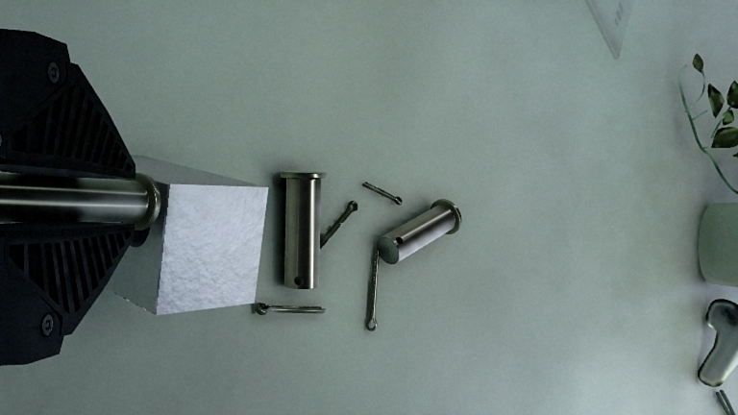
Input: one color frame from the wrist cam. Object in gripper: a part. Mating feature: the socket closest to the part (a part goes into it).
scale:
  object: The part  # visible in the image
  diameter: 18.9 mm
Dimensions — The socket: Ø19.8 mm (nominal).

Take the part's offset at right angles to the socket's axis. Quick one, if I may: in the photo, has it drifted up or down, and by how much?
Up, 5.9 mm

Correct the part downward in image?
Yes

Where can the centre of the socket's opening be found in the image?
(135, 218)

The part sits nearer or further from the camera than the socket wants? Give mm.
Nearer, 12.4 mm.

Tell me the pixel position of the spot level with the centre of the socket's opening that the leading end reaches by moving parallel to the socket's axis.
(154, 201)

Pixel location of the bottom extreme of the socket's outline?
(135, 247)

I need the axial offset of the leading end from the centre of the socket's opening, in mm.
4.8

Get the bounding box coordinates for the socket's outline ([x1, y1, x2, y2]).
[120, 190, 150, 247]

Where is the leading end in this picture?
(141, 201)

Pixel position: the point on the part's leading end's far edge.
(122, 201)

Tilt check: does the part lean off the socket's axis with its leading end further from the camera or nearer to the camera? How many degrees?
11° further

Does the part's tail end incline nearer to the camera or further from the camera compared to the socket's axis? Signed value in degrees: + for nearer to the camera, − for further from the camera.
11

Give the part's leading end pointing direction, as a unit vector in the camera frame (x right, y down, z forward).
[0.51, 0.01, 0.86]

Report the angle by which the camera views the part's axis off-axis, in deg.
49
